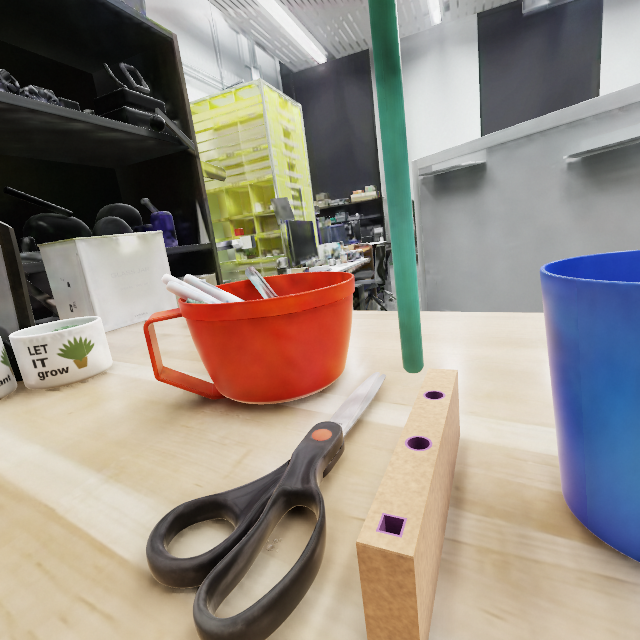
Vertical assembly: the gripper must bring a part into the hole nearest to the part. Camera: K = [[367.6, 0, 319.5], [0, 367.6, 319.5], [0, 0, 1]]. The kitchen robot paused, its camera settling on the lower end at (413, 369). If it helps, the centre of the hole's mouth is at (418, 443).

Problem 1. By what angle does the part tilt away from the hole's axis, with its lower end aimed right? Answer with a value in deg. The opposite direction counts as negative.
1
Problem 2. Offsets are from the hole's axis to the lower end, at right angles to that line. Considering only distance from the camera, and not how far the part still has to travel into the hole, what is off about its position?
It is too far from the camera
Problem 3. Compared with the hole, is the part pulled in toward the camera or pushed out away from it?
Pushed out
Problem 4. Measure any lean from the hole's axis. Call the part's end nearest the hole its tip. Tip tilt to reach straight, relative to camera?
4° toward the camera.
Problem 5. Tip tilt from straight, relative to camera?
4° away from the camera.
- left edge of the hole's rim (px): (407, 443)
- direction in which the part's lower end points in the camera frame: [0.15, 0.95, 0.29]
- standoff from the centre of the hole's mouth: 28 mm
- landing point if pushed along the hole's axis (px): (418, 438)
